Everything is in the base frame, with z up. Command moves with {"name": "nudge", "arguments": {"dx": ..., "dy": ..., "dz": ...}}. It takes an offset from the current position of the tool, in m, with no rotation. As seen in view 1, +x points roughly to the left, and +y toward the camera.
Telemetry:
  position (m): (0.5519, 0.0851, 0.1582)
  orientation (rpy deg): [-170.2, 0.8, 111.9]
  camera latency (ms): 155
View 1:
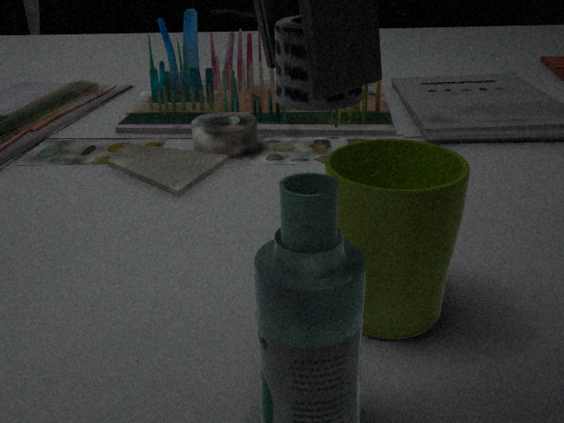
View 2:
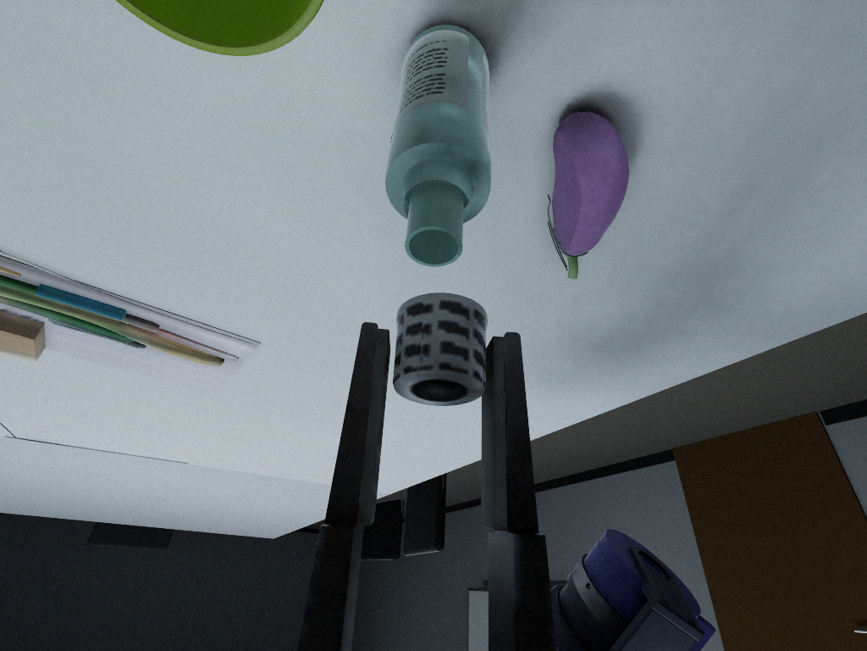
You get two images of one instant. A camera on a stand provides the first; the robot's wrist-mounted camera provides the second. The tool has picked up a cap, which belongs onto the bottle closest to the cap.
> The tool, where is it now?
(0.5519, 0.0851, 0.1582)
